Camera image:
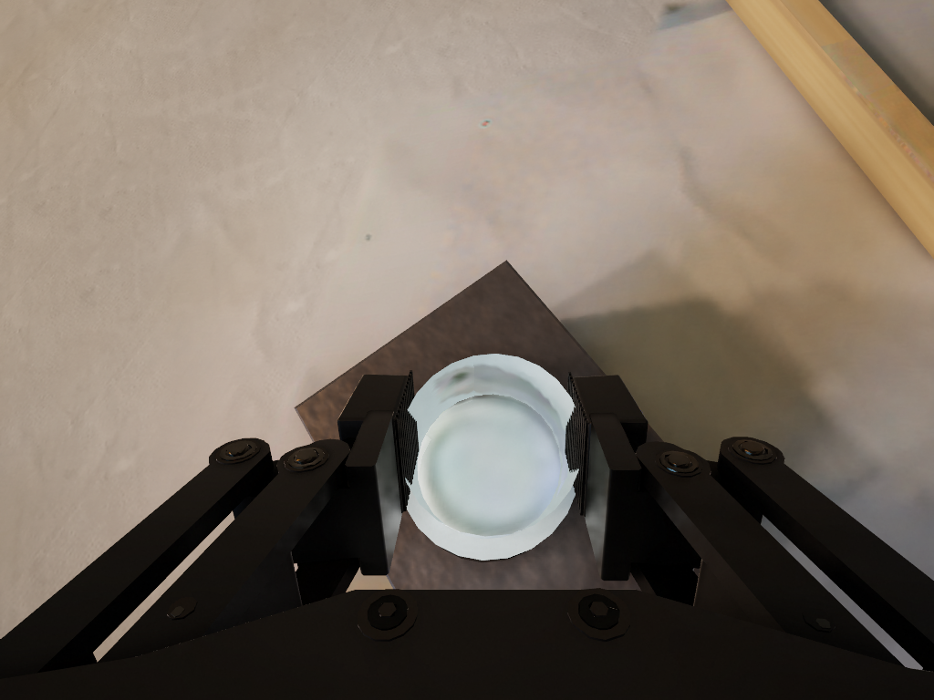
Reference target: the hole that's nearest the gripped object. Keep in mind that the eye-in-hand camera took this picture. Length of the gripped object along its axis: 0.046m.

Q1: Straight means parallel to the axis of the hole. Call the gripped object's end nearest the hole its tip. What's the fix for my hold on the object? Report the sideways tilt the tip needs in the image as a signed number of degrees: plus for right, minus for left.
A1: 8°

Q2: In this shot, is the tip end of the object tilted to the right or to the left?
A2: It's tilted to the left.

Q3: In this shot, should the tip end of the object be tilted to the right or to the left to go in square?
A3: It should be tilted to the right.
